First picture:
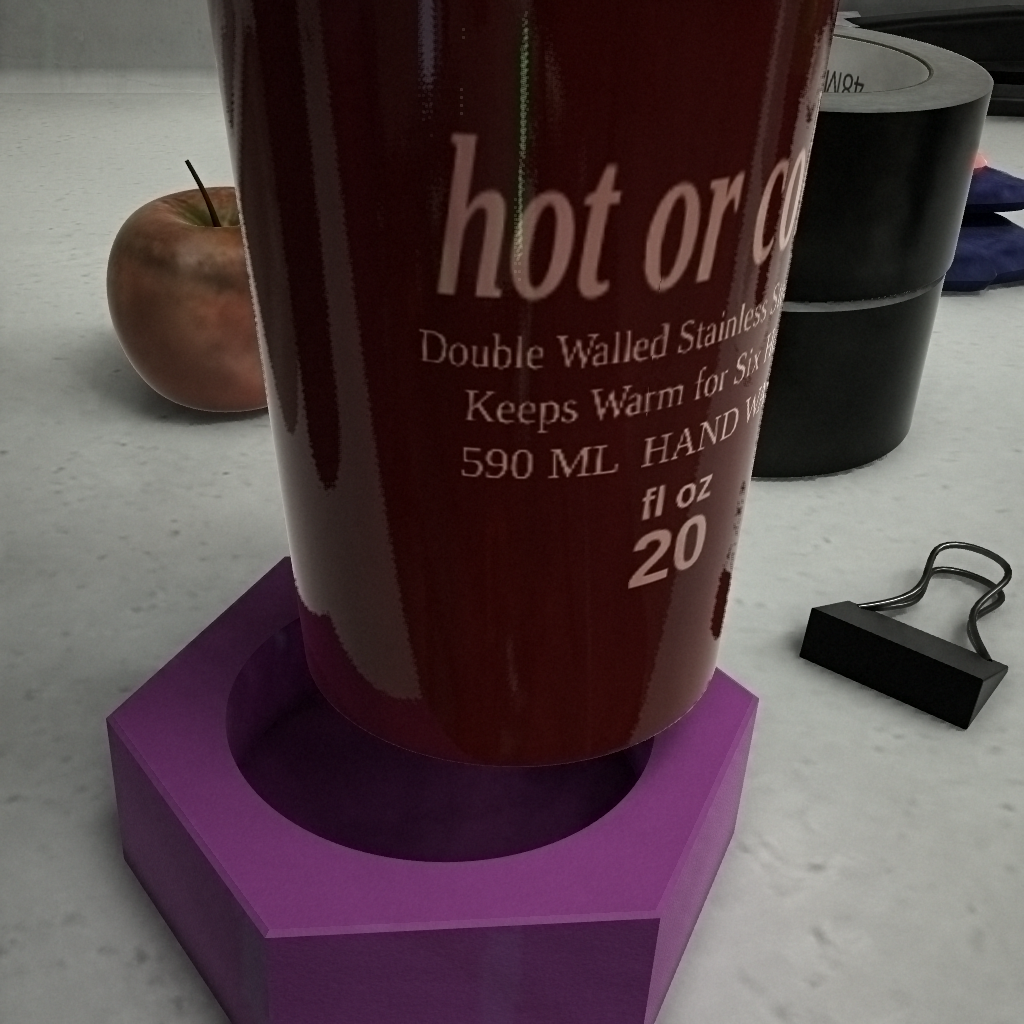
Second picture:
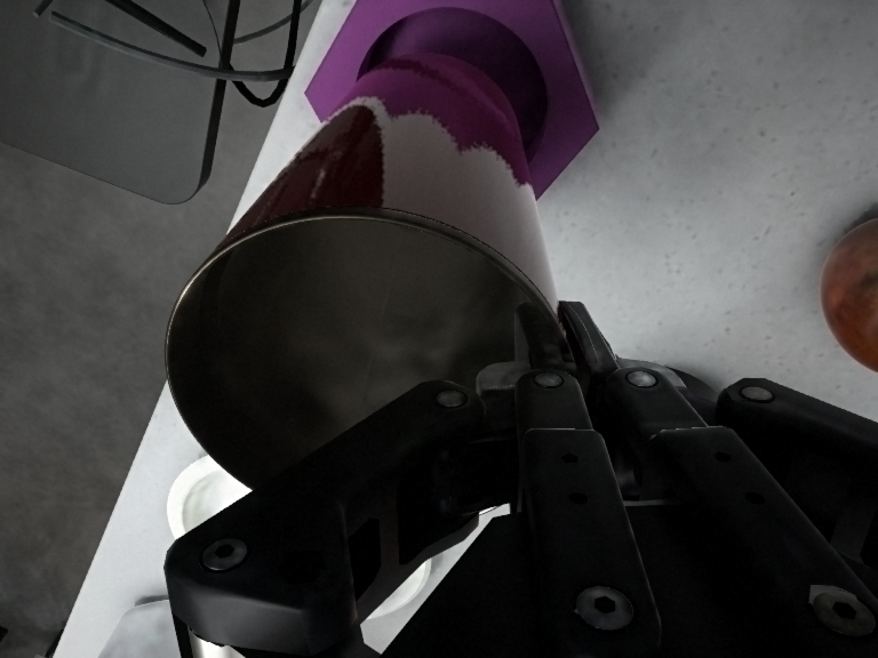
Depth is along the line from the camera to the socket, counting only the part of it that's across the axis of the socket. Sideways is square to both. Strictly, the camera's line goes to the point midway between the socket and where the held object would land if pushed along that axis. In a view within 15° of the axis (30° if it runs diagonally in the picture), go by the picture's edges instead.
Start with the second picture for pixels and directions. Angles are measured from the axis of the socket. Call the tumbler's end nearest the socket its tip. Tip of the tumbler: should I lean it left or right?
Right.
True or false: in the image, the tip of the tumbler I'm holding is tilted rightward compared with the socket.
False
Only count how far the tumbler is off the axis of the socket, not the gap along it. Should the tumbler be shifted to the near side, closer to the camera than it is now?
Yes
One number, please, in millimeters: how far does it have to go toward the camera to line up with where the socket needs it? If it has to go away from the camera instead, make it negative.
+11.0 mm
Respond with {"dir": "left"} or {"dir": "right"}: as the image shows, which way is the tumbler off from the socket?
{"dir": "left"}
